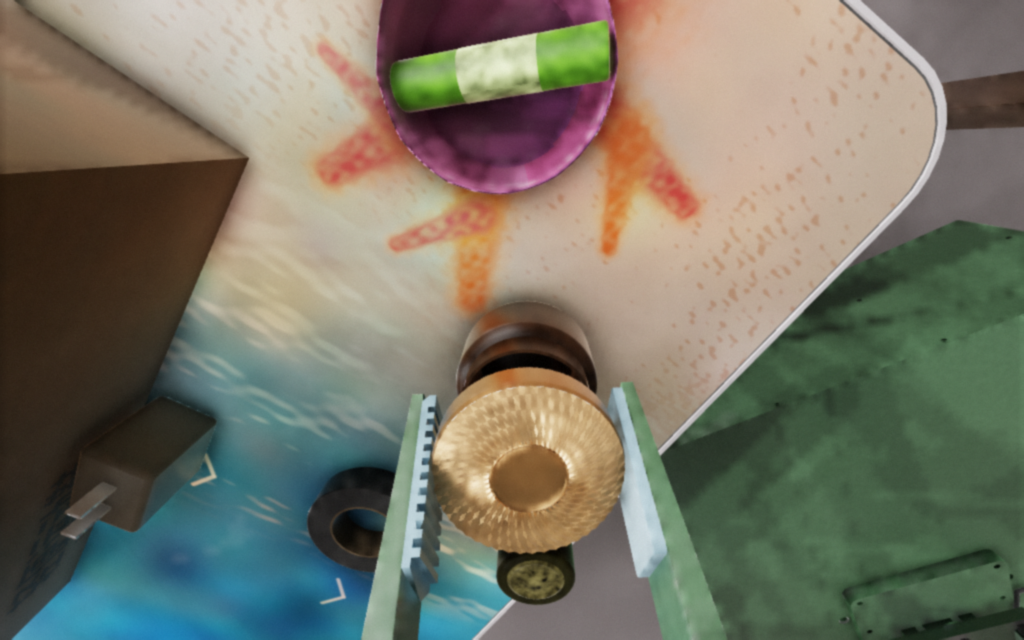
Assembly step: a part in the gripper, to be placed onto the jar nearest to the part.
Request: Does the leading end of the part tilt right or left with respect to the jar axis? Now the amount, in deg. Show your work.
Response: Leading end at (526, 450)
10 mm back along its center line: (528, 470)
If it were straight, that would be at (526, 474)
The difference has a component of 2.1 px right
At about 3.55 px/mm, that's 2.1 / 3.55 = 0.6 mm
Its rear end leans asin(0.6 / 10) = 3° that way, so its leading end points left
Final answer: 3 degrees left
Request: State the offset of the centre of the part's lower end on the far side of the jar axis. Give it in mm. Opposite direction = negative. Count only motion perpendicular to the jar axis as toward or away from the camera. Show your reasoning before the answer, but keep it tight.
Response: Leading end at (526, 450), jar at (525, 408)
Gap along the axis ≈ 22.2 mm
Pushed straight on, it lands at (526, 407)
Its miss has a component of 0.2 px closer to the camera
Scale that way ≈ 2.37 px/mm
Offset = 0.2 / 2.37 = 0.1 mm
Final answer: -0.1
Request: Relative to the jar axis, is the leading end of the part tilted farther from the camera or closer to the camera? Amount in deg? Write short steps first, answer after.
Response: If it were straight, the part would be seen about 40° from end-on
It's seen about 33° from end-on
Its rear end leans 40 - 33 = 7° closer to the camera, so its leading end points farther from the camera
Final answer: 7 degrees farther
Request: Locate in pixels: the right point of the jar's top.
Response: (592, 409)
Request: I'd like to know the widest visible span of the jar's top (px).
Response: 131
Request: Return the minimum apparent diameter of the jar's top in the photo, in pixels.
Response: 109
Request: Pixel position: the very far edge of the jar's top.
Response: (525, 460)
